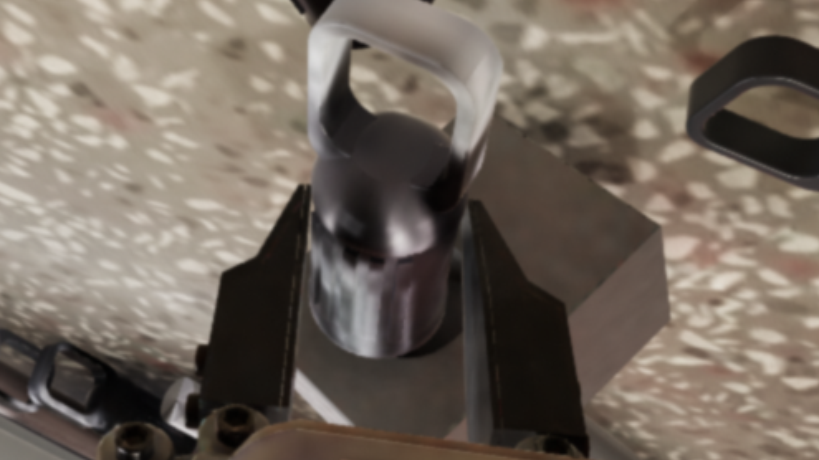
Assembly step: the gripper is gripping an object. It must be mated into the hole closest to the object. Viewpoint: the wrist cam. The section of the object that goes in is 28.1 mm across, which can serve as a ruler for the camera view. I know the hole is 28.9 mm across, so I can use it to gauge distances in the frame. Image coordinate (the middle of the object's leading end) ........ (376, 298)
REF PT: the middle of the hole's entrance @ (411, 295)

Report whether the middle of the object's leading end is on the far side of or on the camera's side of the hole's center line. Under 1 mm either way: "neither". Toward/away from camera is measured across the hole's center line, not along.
Camera's side
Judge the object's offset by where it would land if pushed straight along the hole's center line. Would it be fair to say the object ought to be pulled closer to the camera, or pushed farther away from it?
pushed
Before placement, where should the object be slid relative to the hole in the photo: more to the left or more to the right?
It should be slid more to the right.
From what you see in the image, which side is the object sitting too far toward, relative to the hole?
The left
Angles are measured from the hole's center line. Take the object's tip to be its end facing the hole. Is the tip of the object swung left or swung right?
It's swung left.
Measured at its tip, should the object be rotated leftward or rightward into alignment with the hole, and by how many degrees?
Rightward, 16.5°
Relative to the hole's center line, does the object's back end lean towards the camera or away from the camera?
Towards
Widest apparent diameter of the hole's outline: 136 px
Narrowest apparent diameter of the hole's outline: 115 px
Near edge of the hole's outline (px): (439, 350)
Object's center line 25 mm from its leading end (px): (385, 231)
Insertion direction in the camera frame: [0.33, 0.55, 0.77]
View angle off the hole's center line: 30.8 degrees
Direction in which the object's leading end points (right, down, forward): [0.03, 0.58, 0.82]
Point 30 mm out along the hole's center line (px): (377, 223)
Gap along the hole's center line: 13.6 mm
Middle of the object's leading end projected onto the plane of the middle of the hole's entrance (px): (392, 328)
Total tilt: 17.7 degrees
